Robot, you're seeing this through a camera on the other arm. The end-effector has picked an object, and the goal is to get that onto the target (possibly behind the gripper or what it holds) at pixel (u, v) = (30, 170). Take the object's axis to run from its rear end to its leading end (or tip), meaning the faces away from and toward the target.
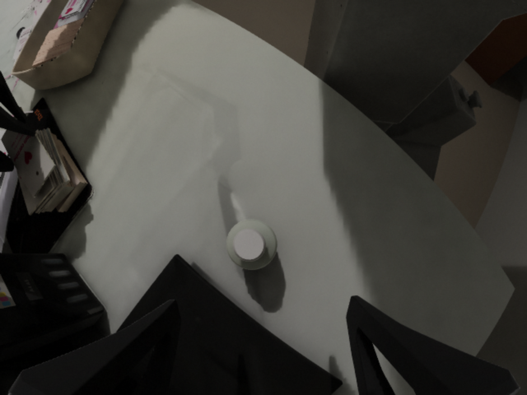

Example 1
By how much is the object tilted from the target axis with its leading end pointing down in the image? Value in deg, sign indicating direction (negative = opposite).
-17
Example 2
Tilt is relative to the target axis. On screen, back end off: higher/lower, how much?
Lower, 17°
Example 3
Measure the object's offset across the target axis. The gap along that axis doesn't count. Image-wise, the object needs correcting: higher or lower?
Lower
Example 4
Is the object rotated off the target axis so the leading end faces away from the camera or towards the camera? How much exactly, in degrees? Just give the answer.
10 degrees away
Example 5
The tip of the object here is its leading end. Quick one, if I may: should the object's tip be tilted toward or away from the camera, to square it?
Toward
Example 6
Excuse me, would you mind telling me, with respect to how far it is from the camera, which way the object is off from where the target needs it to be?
Too near the camera
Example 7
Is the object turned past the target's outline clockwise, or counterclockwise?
counterclockwise
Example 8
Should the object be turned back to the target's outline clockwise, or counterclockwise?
clockwise
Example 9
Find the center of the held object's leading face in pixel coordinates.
(26, 151)
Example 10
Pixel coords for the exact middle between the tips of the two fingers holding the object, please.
(23, 149)
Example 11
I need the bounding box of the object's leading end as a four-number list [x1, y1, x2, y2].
[2, 107, 56, 197]
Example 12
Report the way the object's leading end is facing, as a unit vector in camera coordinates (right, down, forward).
[-0.07, -0.17, 0.98]
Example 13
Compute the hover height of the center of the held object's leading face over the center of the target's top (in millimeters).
21.2
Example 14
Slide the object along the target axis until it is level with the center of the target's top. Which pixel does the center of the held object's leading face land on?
(39, 157)
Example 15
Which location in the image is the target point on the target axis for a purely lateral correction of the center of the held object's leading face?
(17, 166)
